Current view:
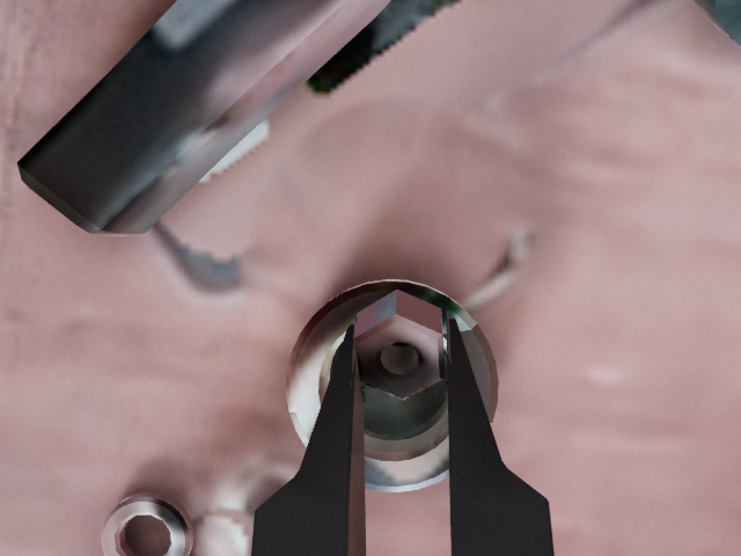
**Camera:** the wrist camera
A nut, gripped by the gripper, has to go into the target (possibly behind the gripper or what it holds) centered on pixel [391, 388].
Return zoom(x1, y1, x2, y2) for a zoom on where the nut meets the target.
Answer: zoom(180, 20, 600, 440)
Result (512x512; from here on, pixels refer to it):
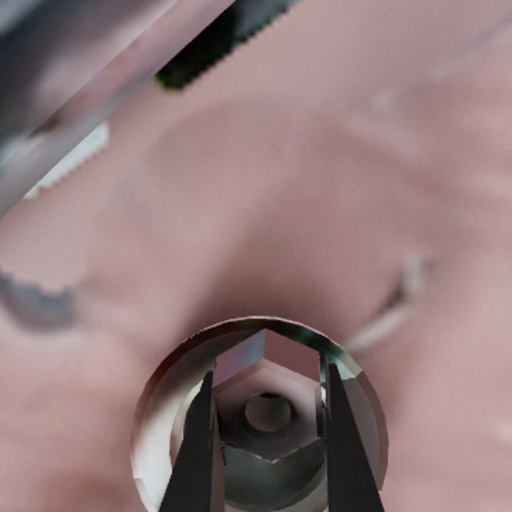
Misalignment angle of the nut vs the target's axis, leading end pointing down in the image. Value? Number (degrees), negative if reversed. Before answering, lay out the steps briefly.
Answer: Leading end at [270, 377]
10 mm back along its center line: [267, 415]
If it were straight, that would be at [269, 385]
The difference has a component of 31.3 px down in the image
At about 7.78 px/mm, that's 31.3 / 7.78 = 4.0 mm
Its rear end leans asin(4.0 / 10) = 24° that way, so its leading end points up in the image
=> -24
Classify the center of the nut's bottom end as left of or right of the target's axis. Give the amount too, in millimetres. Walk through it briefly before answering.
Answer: Leading end at [270, 377], target at [258, 449]
Gap along the axis ≈ 6.4 mm
Pushed straight in, it lands at [270, 372]
Its miss has a component of 11.4 px right
Scale that way ≈ 6.91 px/mm
Offset = 11.4 / 6.91 = 1.6 mm
=> 1.6 mm right
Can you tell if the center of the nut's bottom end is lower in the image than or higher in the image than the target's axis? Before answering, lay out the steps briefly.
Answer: Leading end at [270, 377], target at [258, 449]
Gap along the axis ≈ 6.4 mm
Pushed straight in, it lands at [270, 372]
Its miss has a component of 77.2 px up in the image
Scale that way ≈ 6.87 px/mm
Offset = 77.2 / 6.87 = 11.2 mm
=> higher
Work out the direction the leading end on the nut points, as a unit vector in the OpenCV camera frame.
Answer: [0.06, -0.44, 0.90]
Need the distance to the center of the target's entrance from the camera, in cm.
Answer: 14.0 cm
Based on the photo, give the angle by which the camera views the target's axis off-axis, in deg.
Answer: 11
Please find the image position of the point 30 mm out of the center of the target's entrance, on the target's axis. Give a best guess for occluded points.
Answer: [253, 497]
